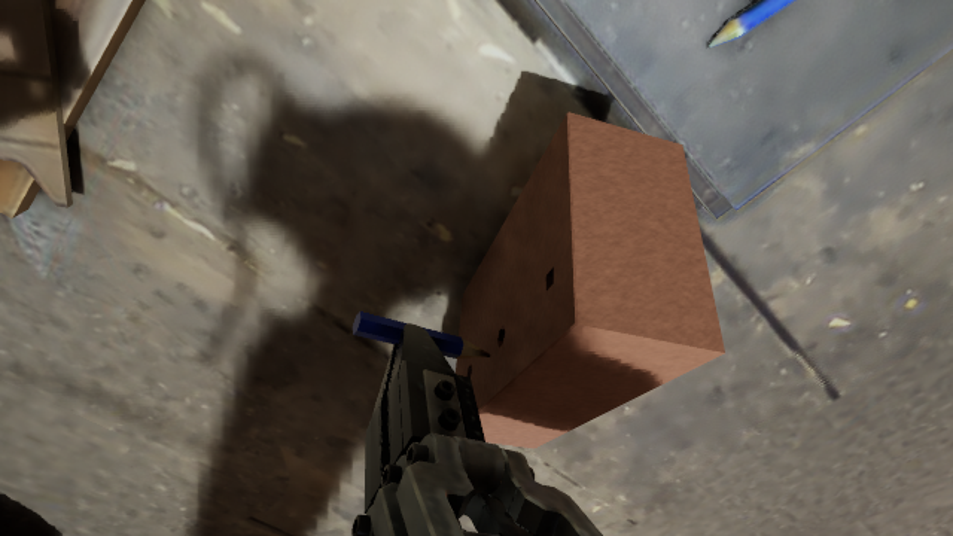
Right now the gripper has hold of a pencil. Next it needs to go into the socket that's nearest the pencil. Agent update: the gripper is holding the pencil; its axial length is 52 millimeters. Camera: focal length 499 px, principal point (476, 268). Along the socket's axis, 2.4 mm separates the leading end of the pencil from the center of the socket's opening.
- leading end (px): (489, 355)
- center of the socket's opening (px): (501, 336)
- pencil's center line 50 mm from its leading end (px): (362, 324)
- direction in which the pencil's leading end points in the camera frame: [0.85, 0.28, 0.43]
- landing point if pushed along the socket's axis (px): (495, 356)
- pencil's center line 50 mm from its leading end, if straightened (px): (355, 332)
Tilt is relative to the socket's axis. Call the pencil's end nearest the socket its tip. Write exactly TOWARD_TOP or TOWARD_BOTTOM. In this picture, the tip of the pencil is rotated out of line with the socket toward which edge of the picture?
TOWARD_BOTTOM
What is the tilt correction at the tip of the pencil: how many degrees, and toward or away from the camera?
15° toward the camera
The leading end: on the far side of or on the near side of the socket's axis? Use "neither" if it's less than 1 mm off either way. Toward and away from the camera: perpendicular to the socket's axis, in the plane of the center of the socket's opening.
far side
